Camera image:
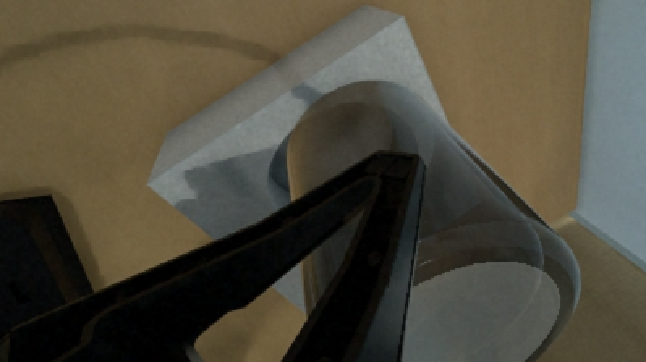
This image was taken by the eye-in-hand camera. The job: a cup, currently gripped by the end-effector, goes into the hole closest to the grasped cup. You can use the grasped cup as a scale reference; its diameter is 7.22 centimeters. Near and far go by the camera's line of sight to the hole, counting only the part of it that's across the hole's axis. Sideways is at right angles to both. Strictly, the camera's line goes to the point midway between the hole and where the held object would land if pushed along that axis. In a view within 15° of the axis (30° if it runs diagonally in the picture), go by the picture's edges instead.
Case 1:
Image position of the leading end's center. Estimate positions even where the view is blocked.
(365, 154)

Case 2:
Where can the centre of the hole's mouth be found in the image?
(348, 175)

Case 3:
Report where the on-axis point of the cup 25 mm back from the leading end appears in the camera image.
(381, 187)

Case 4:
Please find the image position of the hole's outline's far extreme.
(378, 221)

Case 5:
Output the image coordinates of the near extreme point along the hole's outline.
(309, 116)

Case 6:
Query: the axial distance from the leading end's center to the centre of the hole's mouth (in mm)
4.3

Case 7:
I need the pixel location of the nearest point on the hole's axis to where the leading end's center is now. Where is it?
(350, 180)

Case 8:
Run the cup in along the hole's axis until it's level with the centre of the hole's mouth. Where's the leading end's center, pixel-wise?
(362, 150)

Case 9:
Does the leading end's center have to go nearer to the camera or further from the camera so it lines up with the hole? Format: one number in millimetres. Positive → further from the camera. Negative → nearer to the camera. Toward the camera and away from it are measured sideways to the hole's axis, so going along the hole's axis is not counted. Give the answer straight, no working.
8.2

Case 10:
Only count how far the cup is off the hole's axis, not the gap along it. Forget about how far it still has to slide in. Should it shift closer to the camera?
No

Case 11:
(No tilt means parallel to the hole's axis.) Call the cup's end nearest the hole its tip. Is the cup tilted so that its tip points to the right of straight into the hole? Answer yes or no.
yes

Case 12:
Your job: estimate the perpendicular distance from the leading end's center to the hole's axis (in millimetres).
14.8
